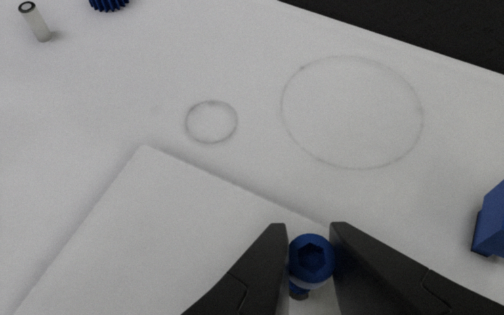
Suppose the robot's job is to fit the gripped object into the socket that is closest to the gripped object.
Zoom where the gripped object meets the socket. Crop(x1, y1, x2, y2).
crop(240, 215, 340, 315)
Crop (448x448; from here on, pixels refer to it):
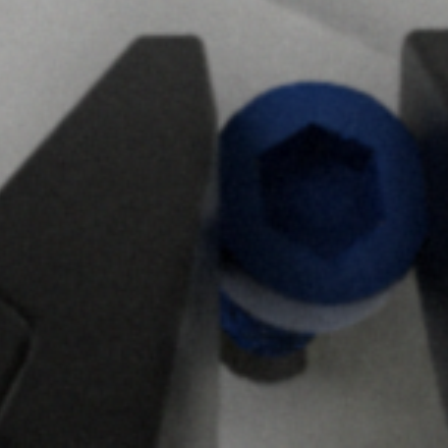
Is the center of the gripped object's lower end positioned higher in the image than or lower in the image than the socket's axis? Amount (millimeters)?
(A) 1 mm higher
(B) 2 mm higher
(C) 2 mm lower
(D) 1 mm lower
A
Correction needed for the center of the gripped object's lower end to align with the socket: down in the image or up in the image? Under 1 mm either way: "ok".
ok
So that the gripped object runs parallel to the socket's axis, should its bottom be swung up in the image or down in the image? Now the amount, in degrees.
1° down
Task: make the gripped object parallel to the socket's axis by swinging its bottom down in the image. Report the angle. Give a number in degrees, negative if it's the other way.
1
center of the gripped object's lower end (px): (268, 295)
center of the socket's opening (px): (265, 315)
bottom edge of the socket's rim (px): (269, 382)
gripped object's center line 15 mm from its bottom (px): (293, 243)
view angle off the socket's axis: 14°
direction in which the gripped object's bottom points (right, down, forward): [0.00, 0.48, 0.87]
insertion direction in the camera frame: [0.01, 0.50, 0.87]
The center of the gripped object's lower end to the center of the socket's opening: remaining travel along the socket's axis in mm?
Hard to tell from nearly end-on: roughly 0 to 11 mm. A side view would settle it.
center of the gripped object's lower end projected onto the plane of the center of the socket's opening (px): (264, 305)
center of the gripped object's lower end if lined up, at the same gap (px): (269, 306)
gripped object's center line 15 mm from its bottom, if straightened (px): (290, 239)
